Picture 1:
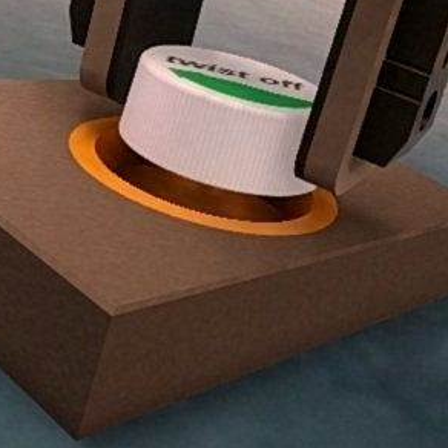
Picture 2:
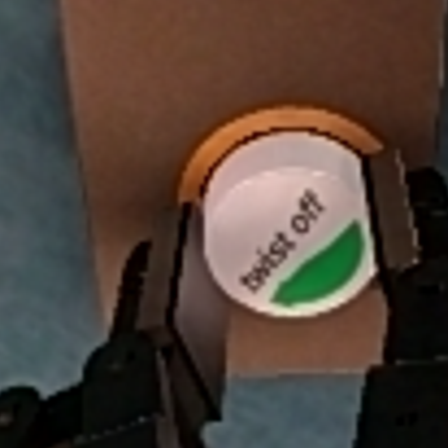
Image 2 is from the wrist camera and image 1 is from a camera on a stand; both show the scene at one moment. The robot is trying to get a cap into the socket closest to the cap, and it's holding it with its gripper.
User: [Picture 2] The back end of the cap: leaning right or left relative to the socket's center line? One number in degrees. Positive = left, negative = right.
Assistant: 1

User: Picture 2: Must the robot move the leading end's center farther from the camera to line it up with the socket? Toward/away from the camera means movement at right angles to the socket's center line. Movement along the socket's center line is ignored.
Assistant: Yes

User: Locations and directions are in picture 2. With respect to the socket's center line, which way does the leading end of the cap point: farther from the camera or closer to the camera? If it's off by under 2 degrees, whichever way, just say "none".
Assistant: none
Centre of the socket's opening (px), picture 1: [206, 169]
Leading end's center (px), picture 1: [221, 150]
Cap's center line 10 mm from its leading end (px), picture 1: [238, 92]
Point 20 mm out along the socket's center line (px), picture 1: [242, 50]
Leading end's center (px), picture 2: [292, 209]
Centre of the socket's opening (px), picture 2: [291, 209]
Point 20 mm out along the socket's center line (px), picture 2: [293, 271]
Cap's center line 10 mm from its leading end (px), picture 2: [292, 240]
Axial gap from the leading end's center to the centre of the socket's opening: 3.2 mm
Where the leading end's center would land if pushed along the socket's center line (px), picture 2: [291, 200]
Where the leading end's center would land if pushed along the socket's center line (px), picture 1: [216, 169]
